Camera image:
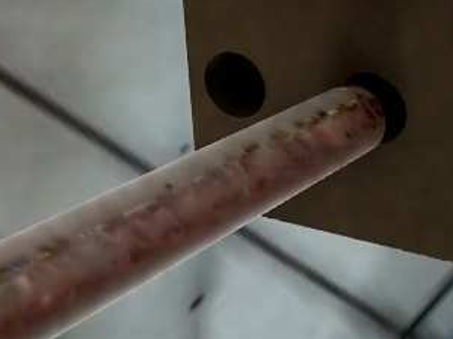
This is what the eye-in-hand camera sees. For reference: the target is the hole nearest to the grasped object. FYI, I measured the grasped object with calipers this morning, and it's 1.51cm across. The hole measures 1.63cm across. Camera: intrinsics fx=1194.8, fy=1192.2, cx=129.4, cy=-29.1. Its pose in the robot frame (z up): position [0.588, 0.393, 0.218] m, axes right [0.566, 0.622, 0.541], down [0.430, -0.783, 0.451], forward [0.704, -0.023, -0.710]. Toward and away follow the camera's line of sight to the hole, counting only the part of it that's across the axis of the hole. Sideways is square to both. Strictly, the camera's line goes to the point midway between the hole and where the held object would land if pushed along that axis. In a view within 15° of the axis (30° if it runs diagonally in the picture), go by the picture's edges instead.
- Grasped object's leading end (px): (352, 118)
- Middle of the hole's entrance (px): (370, 108)
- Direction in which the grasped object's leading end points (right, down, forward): [0.56, -0.12, 0.82]
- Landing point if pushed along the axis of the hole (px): (358, 114)
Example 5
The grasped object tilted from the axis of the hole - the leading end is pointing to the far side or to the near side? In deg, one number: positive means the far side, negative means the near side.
8
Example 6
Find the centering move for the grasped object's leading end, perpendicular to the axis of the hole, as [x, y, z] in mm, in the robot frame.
[-0.9, 2.5, 2.1]
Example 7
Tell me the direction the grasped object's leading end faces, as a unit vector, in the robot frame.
[0.85, 0.42, -0.33]
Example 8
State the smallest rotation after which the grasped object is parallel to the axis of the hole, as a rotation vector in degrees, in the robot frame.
[2, 3, 9]
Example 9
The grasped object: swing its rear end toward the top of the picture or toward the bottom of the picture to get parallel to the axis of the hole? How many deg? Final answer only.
Down, 6°
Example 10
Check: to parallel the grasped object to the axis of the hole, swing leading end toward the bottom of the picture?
No
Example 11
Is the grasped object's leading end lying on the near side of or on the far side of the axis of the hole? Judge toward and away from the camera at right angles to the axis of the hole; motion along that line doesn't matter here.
Far side
